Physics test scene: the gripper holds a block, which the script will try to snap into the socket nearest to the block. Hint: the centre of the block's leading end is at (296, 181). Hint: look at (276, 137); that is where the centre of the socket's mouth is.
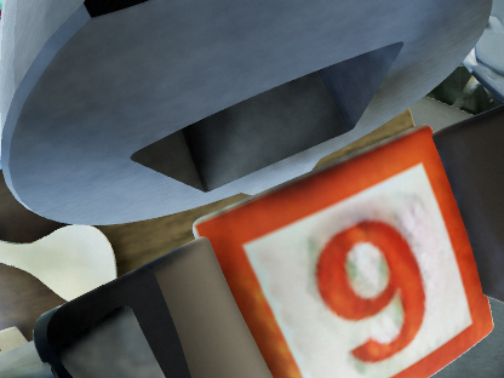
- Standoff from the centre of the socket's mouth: 7 mm
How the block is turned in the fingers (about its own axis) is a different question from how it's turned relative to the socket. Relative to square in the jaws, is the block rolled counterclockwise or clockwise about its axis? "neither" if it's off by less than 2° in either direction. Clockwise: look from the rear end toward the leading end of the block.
Clockwise
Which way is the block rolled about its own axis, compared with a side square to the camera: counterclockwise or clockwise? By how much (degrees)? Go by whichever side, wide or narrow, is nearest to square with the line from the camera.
12° clockwise
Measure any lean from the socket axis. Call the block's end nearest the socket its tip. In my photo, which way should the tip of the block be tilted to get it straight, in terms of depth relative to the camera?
Away from the camera
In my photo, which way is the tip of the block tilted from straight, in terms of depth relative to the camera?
Toward the camera
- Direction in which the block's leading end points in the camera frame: [-0.39, -0.92, 0.06]
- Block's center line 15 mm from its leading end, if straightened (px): (336, 274)
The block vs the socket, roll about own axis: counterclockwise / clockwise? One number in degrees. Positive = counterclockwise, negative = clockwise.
-8
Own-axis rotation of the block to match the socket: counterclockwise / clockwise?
Counterclockwise
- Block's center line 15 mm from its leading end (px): (335, 272)
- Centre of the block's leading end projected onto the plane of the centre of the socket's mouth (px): (276, 136)
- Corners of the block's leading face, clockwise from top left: (186, 222), (431, 118), (347, 162), (212, 219)
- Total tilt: 6°
